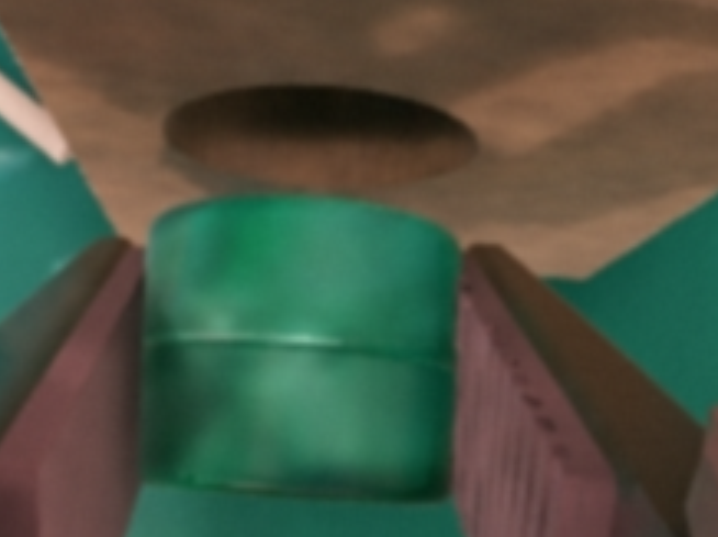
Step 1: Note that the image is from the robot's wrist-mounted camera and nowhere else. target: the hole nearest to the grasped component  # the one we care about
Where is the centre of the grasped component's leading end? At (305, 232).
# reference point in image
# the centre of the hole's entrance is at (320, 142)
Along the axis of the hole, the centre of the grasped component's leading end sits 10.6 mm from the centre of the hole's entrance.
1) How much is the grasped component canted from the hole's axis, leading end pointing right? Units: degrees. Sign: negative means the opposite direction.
0.4

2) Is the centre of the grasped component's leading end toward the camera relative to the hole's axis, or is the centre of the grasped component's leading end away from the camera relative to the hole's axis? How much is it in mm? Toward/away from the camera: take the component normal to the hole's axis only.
toward, 3 mm

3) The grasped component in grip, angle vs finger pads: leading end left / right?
right
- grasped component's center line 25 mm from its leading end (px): (288, 480)
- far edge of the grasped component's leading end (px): (304, 263)
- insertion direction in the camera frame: [0.06, -0.99, 0.09]
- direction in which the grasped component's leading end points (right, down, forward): [0.07, -0.99, 0.08]
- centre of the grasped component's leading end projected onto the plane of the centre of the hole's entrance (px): (311, 133)
